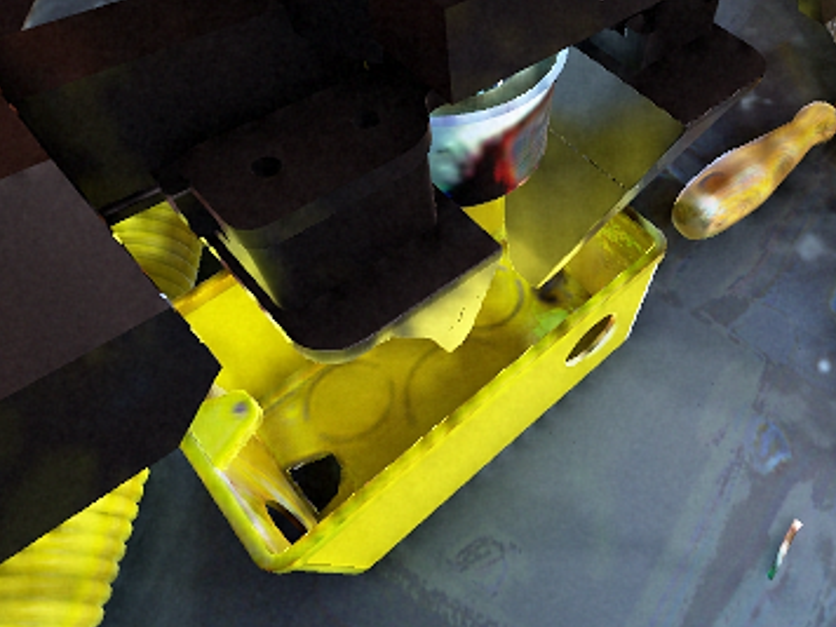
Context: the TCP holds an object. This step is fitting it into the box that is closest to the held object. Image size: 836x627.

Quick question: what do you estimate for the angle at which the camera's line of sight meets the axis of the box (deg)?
35.8
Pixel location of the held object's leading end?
(451, 131)
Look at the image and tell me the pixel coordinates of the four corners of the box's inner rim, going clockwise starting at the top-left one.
(125, 339), (499, 111), (663, 238), (276, 558)
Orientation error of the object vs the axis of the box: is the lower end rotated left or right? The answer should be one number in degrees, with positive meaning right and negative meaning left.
0.8
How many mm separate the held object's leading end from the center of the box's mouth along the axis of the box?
32 mm
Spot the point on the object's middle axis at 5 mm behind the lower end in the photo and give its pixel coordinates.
(447, 112)
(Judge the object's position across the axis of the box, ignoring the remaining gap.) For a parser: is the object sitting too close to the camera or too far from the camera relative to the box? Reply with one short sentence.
It is too far from the camera.
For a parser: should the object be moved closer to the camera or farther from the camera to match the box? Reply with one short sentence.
It should be moved closer to the camera.
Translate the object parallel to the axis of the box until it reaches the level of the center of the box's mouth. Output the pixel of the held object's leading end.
(471, 231)
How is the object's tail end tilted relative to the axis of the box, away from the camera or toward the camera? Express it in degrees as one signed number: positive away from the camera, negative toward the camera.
-3.2
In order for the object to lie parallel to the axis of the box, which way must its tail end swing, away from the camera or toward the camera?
away
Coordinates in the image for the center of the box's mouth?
(412, 285)
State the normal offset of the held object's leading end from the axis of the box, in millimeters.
20
